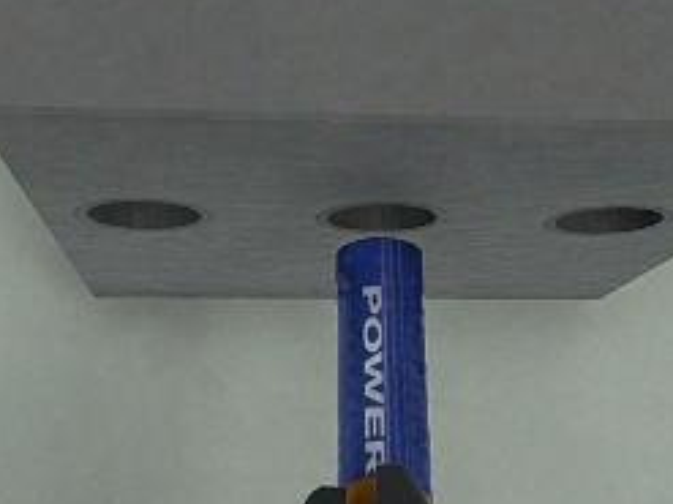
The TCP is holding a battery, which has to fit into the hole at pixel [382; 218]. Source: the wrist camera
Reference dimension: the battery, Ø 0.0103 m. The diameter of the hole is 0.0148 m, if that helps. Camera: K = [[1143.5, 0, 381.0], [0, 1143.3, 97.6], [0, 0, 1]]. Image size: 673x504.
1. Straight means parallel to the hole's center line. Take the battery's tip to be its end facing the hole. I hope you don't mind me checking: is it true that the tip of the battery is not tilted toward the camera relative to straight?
Yes

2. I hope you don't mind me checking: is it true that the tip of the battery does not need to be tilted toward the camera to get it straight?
No

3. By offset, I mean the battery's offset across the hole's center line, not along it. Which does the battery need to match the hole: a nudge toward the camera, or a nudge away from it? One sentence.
It needs a nudge away from the camera.
